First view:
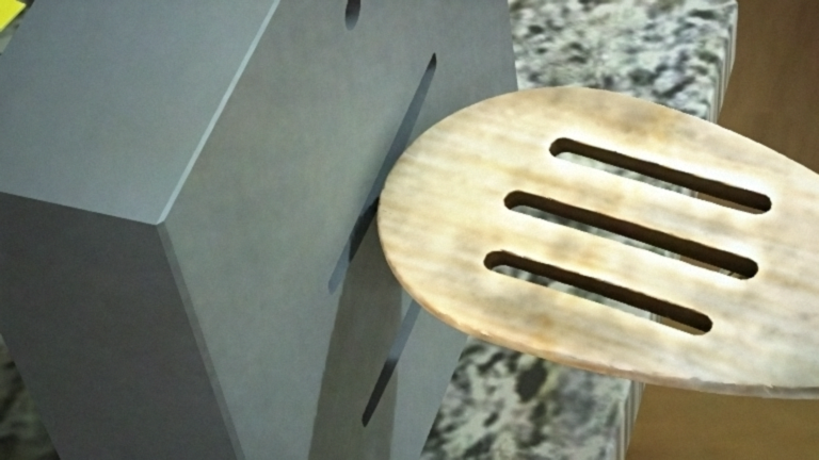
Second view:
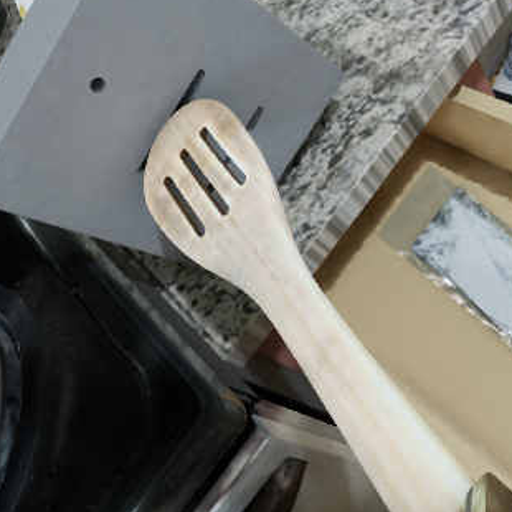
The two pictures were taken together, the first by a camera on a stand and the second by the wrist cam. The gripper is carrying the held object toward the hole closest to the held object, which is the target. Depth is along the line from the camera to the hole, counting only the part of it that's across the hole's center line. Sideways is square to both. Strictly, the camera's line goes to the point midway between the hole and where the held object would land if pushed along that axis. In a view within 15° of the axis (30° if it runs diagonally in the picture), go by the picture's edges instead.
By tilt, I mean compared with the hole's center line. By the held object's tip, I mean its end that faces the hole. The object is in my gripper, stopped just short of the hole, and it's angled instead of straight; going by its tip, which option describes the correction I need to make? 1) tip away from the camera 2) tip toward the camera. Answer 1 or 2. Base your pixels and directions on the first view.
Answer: 2

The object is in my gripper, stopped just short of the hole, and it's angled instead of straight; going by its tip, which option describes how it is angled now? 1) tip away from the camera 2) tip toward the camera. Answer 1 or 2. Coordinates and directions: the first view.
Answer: 1

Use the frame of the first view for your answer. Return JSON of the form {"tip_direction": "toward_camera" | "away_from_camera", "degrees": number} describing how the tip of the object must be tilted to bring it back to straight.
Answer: {"tip_direction": "toward_camera", "degrees": 7}

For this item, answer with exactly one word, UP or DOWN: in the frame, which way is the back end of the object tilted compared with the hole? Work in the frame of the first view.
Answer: DOWN

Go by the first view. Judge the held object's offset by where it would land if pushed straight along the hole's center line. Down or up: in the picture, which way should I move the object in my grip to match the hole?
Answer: down

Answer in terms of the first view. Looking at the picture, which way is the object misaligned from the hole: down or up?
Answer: Up

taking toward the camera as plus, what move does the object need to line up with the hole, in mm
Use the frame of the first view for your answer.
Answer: -5.0 mm

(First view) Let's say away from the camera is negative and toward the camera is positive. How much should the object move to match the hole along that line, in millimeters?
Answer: -5.0 mm
